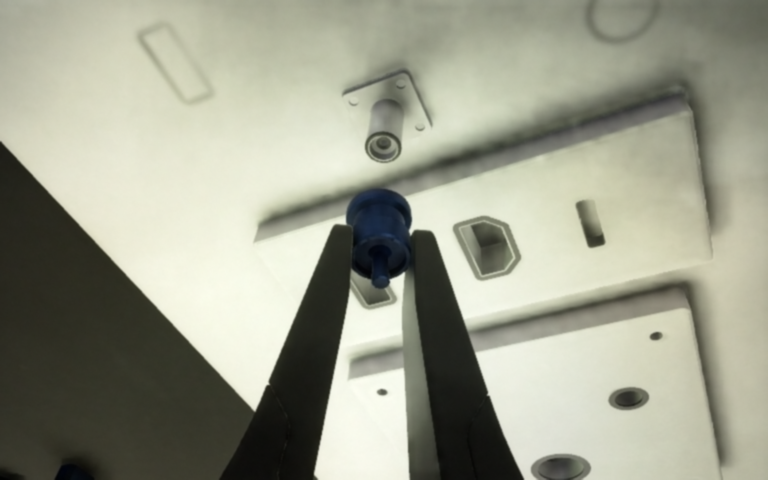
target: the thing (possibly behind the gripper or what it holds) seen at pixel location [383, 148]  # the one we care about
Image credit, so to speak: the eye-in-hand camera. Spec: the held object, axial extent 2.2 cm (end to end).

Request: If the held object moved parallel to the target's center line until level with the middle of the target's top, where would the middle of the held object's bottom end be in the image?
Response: [382, 179]
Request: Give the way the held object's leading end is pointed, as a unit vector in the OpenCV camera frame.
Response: [-0.02, -0.66, 0.75]
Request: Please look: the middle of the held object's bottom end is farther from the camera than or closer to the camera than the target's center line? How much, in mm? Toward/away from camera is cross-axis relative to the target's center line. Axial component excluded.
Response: farther, 8.6 mm
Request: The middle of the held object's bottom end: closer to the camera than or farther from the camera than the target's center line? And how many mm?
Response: farther, 8.6 mm
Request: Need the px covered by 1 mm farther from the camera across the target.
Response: 3.7
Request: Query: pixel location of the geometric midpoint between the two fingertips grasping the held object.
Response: [374, 233]
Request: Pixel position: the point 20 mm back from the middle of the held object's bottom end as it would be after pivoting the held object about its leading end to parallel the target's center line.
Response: [371, 276]
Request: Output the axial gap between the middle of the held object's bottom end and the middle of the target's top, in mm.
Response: 12.7 mm
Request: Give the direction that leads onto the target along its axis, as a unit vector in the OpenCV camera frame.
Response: [0.07, -0.66, 0.75]
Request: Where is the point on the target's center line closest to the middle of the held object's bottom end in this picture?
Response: [379, 181]
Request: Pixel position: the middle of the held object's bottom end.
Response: [378, 213]
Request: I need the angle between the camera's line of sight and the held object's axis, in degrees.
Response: 39 degrees
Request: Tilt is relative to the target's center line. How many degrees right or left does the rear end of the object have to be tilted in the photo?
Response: 5° left.
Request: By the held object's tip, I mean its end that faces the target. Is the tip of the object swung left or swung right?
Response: It's swung left.
